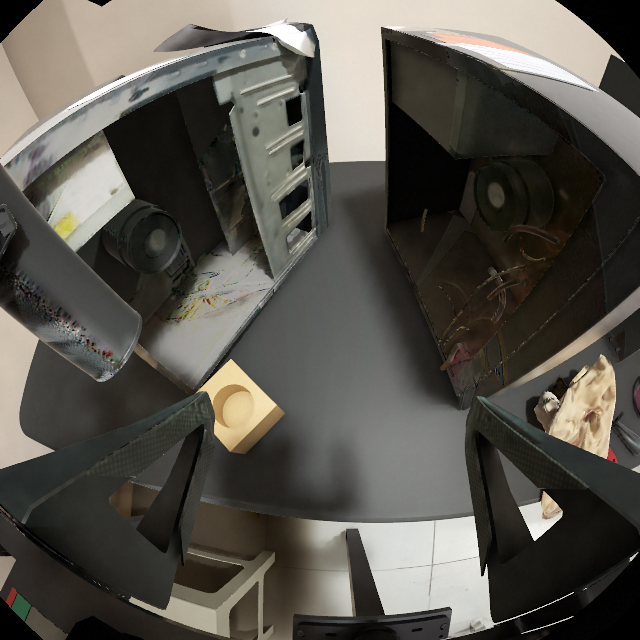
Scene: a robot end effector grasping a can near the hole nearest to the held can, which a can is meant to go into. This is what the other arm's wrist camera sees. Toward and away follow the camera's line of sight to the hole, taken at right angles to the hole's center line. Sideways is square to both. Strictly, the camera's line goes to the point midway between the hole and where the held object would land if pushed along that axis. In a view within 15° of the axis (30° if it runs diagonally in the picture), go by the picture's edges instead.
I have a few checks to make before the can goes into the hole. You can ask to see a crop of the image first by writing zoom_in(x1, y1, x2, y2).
zoom_in(0, 250, 370, 620)
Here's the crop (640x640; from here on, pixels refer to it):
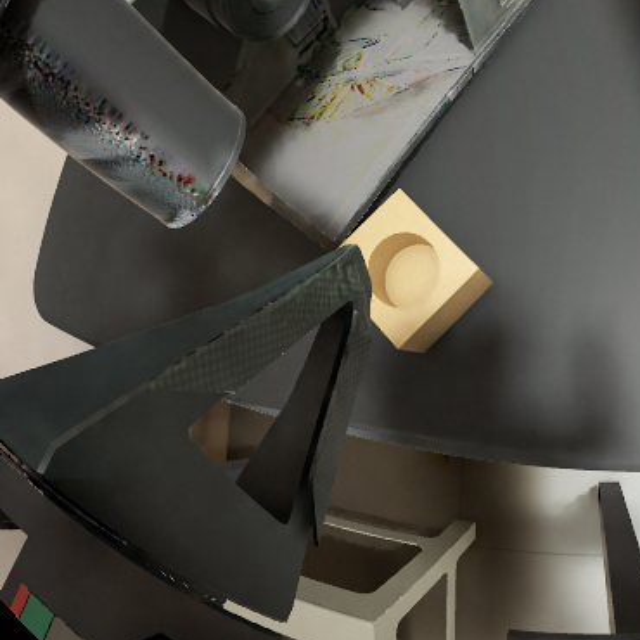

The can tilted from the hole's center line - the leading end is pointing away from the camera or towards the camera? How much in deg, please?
towards, 17°

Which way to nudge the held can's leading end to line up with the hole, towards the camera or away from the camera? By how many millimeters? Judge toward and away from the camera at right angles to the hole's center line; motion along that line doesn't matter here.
towards, 12 mm

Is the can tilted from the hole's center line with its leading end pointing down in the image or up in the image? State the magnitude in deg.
down, 1°
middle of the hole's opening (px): (402, 269)
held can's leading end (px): (201, 166)
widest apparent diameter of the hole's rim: 77 px
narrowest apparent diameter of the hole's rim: 71 px
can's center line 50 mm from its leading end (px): (102, 86)
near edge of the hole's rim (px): (435, 287)
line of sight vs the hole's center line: 23°
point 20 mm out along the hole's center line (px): (392, 263)
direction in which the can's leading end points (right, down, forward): [0.32, 0.56, 0.76]

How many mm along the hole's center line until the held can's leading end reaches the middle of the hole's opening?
Hard to tell at this size: probably 169 to 206 mm. A closer look would help.
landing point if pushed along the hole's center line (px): (380, 275)
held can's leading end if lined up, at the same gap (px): (234, 154)
